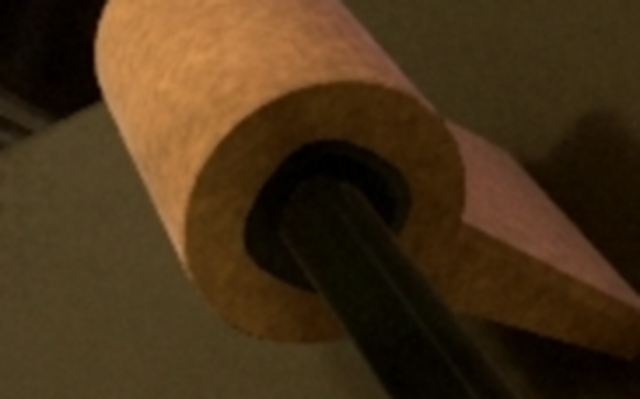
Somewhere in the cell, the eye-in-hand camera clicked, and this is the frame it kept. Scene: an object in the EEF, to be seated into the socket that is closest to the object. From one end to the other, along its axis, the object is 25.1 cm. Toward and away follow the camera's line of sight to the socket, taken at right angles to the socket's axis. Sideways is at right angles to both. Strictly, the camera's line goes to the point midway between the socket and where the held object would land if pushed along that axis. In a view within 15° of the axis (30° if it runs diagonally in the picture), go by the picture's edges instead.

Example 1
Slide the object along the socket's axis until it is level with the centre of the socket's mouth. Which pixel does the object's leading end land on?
(307, 193)
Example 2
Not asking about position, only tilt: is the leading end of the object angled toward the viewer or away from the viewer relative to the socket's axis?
Toward
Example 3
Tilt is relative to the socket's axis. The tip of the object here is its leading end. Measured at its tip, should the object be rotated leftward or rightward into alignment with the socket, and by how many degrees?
Rightward, 2°
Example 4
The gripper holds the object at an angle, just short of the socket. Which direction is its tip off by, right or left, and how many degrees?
Left, 2 degrees
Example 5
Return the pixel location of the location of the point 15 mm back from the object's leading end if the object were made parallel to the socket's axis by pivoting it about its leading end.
(370, 290)
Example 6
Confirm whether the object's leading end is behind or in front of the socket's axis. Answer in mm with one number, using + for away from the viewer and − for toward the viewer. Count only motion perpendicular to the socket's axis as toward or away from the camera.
-4
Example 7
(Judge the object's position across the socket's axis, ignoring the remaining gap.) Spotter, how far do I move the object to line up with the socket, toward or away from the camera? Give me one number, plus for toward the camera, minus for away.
-4 mm
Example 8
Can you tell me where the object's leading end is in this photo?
(318, 210)
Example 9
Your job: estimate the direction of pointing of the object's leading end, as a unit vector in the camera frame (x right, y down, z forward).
[-0.36, -0.51, 0.78]
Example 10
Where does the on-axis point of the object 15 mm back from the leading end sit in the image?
(377, 292)
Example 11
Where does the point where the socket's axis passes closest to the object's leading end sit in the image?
(339, 234)
